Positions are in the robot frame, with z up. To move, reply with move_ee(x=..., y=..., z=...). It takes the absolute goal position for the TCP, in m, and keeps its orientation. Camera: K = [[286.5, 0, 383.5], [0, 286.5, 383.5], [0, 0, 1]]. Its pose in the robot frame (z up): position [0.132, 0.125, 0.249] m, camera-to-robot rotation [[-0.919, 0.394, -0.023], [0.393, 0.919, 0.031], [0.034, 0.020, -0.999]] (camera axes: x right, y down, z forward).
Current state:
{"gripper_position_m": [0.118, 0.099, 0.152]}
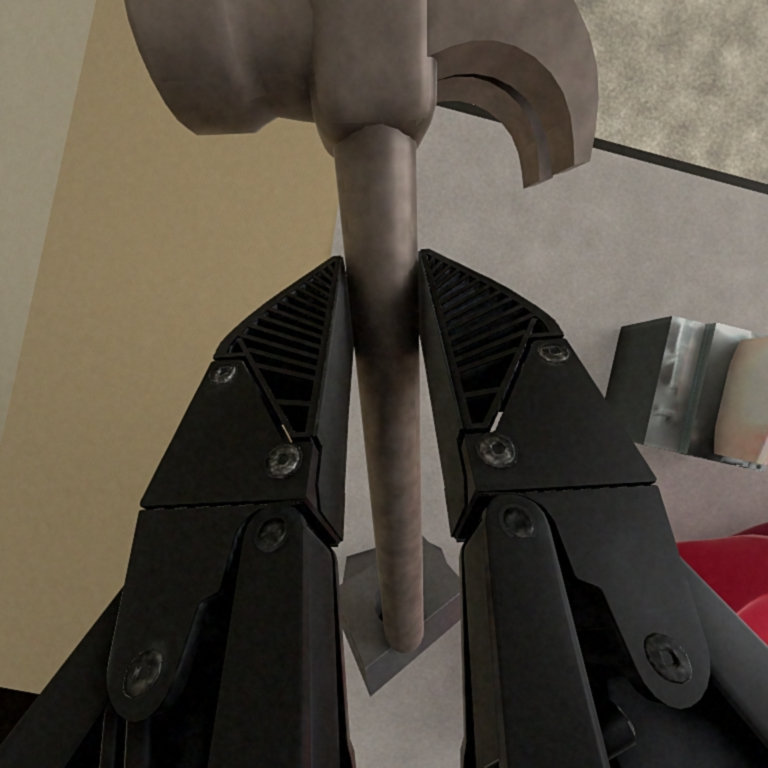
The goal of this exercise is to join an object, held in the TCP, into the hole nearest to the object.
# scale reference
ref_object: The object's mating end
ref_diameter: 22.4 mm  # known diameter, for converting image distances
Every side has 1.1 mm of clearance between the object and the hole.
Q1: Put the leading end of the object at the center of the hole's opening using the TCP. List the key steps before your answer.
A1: Now at [0.118, 0.099, 0.152]
Move by [0.003, -0.006, -0.014]
x: 0.118 + 0.003 = 0.121
y: 0.099 - 0.006 = 0.093
z: 0.152 - 0.014 = 0.138
Answer: move_ee(x=0.121, y=0.093, z=0.138)
